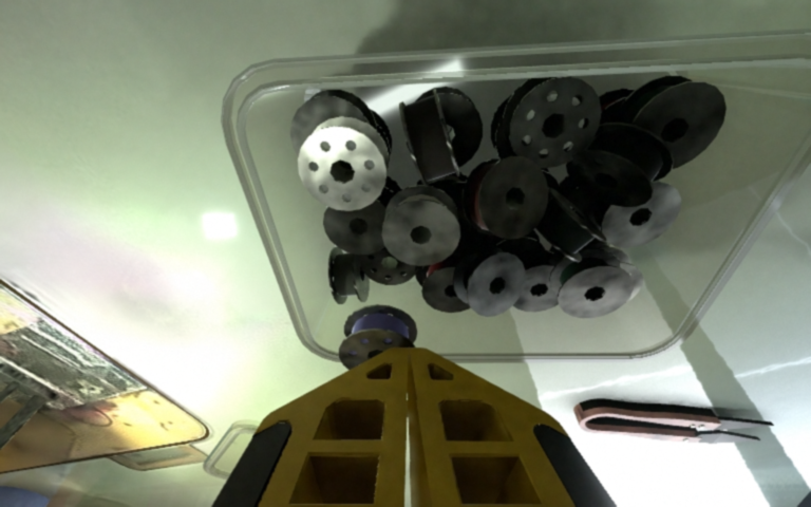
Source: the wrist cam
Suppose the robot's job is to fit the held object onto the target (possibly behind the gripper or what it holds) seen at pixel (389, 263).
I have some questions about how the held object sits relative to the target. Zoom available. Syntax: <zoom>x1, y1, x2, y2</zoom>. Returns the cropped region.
<zoom>290, 180, 480, 370</zoom>
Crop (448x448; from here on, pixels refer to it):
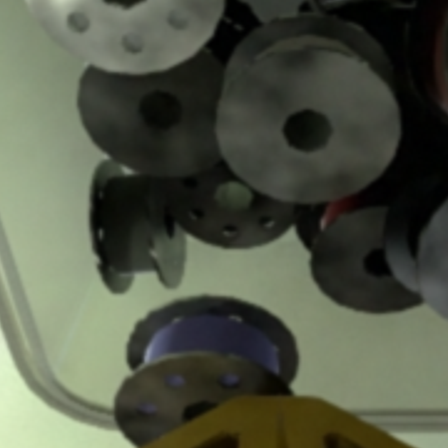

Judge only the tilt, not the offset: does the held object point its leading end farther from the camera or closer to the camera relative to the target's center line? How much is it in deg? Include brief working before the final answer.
If it were straight, the held object would be seen about 50° from end-on
It's seen about 50° from end-on
Its rear end leans 50 - 50 = 0°
So: 0 degrees

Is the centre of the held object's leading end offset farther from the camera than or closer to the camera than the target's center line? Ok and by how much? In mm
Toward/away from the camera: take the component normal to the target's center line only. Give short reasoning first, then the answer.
Leading end at x=213, y=356, target at x=233, y=197
Gap along the axis ≈ 29.2 mm
Pushed straight on, it lands at x=231, y=205
Its miss has a component of 8.4 px farther from the camera
Scale that way ≈ 5.19 px/mm
Offset = 8.4 / 5.19 = 1.6 mm
So: farther, 1.6 mm

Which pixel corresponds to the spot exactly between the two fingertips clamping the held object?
x=275, y=425

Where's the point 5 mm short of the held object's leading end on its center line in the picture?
x=209, y=389

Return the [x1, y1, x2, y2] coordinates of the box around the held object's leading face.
[127, 295, 299, 409]

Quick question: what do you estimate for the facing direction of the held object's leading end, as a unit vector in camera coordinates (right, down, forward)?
[0.02, -0.59, 0.80]
